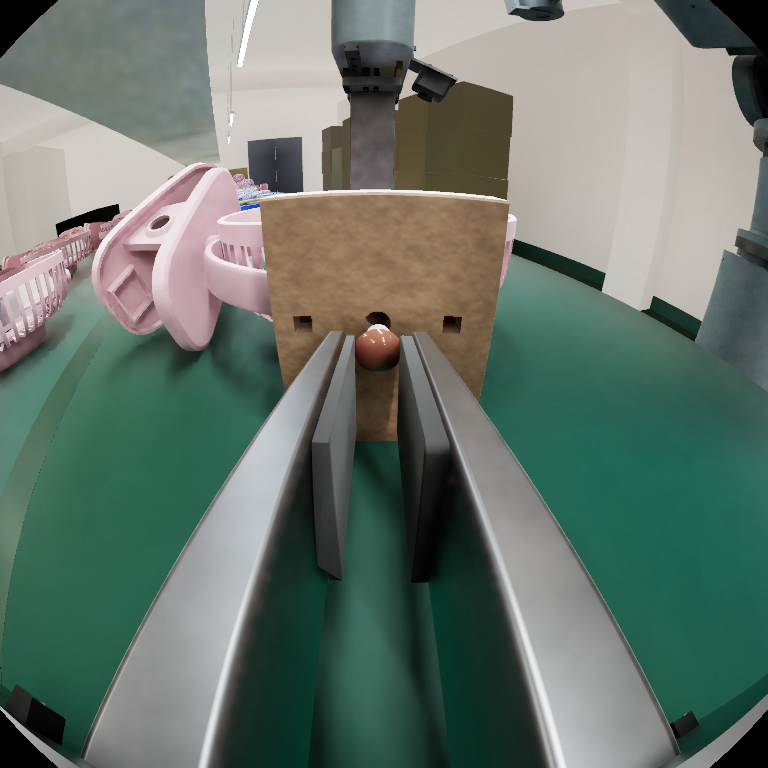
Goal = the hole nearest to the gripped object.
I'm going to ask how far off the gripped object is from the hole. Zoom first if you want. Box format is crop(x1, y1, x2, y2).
crop(330, 280, 430, 380)
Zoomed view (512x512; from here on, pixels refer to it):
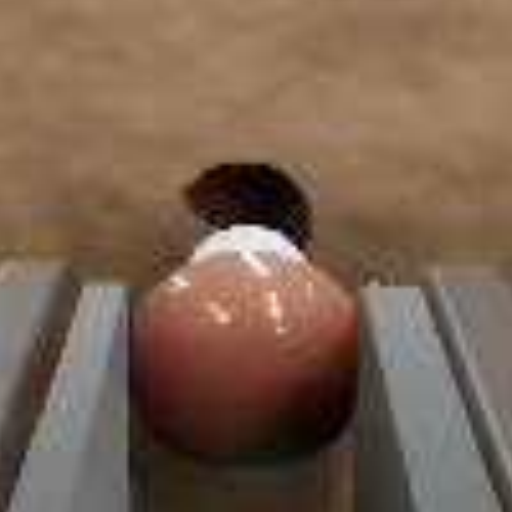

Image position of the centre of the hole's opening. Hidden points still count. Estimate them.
(242, 224)

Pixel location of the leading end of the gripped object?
(247, 282)

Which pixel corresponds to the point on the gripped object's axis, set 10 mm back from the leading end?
(247, 371)

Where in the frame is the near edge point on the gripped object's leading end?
(248, 225)

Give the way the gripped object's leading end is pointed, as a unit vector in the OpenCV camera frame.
[-0.01, -0.57, 0.82]

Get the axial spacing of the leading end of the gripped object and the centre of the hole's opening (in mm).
4.3 mm

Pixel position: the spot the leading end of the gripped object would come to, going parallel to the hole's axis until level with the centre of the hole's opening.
(248, 248)

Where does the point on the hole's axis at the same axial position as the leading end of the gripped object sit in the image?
(242, 257)

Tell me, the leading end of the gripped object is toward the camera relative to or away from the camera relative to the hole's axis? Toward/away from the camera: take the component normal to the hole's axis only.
Away

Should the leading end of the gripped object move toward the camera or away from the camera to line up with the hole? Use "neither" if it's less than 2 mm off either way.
neither
